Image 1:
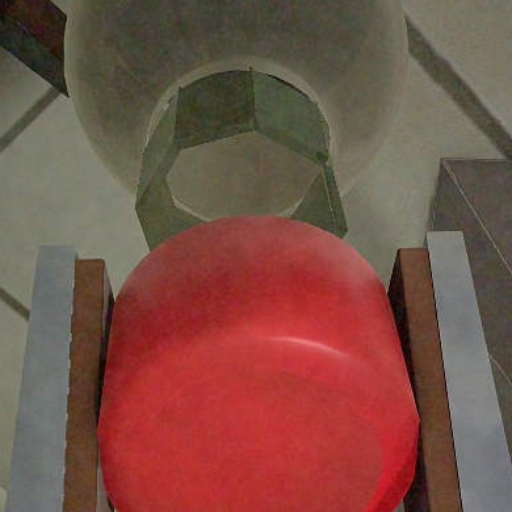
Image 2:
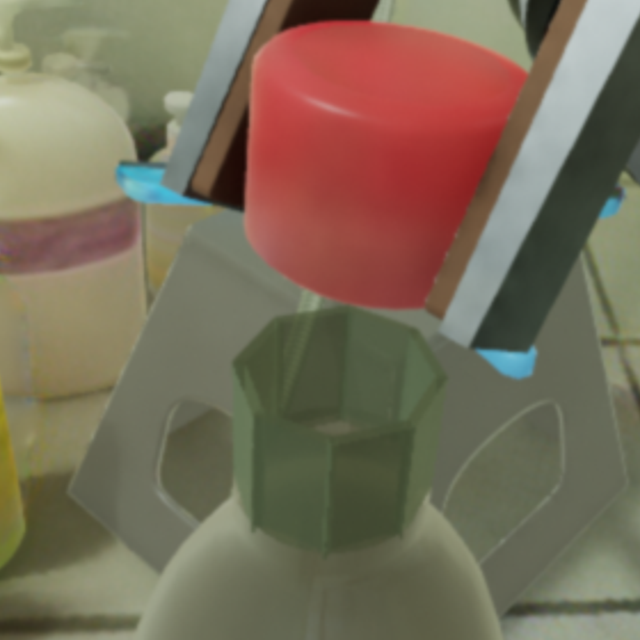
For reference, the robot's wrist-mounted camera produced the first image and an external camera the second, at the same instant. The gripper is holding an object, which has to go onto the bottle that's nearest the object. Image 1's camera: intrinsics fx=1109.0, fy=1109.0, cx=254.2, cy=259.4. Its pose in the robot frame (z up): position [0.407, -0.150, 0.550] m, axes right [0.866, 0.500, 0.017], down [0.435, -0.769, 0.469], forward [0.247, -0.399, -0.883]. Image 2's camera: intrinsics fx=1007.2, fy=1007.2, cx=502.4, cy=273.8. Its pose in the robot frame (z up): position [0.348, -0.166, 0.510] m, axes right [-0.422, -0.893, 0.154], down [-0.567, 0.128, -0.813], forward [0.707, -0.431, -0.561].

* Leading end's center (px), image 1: (251,328)
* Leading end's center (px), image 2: (379,245)
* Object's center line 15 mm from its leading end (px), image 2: (394,129)
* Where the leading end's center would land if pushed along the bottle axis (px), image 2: (369,342)
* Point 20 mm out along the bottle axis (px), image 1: (243,302)
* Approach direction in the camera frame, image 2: [-0.15, 0.81, 0.56]
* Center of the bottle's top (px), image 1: (242,220)
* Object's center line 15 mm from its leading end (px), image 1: (256,414)
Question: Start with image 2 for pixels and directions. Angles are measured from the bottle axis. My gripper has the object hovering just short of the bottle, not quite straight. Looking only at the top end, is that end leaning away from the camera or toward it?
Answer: Away from the camera.
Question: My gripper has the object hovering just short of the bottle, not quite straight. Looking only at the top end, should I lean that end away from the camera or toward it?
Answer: Toward the camera.
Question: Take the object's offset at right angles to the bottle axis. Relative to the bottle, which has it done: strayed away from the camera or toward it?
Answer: away
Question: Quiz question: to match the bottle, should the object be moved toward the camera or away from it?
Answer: Toward it
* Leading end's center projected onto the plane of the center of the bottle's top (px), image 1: (249,265)
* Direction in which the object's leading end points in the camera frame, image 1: [-0.04, -0.53, 0.85]
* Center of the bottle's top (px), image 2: (341,368)
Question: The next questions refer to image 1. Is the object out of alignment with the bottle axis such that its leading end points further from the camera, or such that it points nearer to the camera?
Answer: Nearer
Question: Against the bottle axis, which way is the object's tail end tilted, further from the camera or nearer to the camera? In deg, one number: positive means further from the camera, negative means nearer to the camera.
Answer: +4
